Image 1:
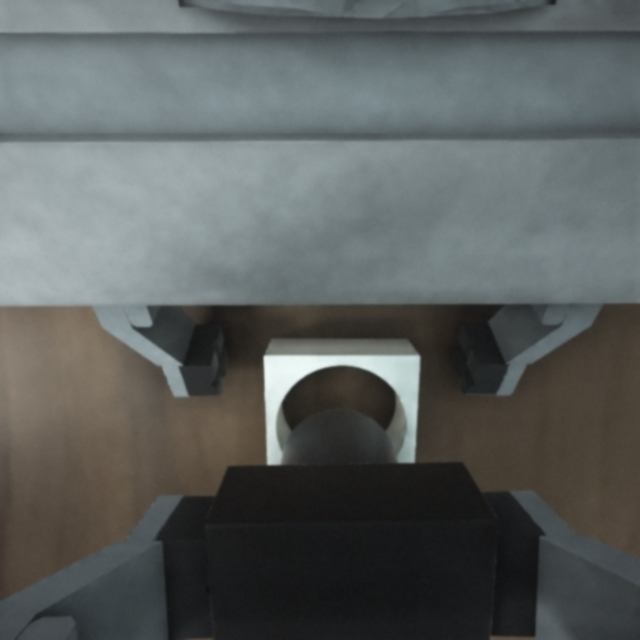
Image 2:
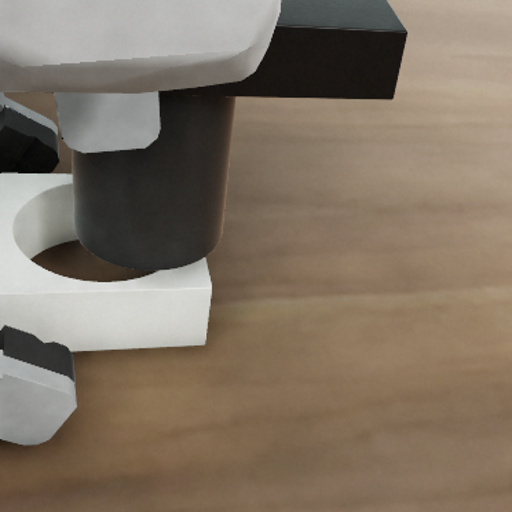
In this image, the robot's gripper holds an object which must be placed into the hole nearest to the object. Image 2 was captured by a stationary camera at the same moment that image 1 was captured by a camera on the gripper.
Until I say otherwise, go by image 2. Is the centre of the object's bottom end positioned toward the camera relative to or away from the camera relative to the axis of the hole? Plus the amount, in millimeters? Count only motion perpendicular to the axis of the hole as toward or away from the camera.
0 mm
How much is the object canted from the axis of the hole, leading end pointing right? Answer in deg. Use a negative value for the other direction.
1
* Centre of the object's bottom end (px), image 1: (338, 461)
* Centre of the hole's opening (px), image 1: (341, 427)
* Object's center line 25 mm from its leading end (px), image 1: (341, 511)
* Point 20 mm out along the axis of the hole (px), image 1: (344, 461)
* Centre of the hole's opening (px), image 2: (102, 228)
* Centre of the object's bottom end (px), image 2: (149, 225)
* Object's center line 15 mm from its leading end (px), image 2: (151, 177)
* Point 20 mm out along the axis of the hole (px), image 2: (104, 161)
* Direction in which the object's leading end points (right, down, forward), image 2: [-0.22, 0.76, 0.61]
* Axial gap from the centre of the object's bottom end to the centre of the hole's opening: 1 mm
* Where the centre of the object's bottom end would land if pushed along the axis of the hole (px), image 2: (149, 230)
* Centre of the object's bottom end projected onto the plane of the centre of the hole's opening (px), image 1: (338, 459)
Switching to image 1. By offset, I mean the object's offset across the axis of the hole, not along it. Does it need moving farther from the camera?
No.
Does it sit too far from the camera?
Yes.
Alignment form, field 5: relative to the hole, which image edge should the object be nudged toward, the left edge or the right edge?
Right edge
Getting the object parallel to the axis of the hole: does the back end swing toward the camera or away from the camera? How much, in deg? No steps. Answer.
Away, 1 deg
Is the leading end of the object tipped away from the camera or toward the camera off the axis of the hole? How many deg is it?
Away, 1 deg
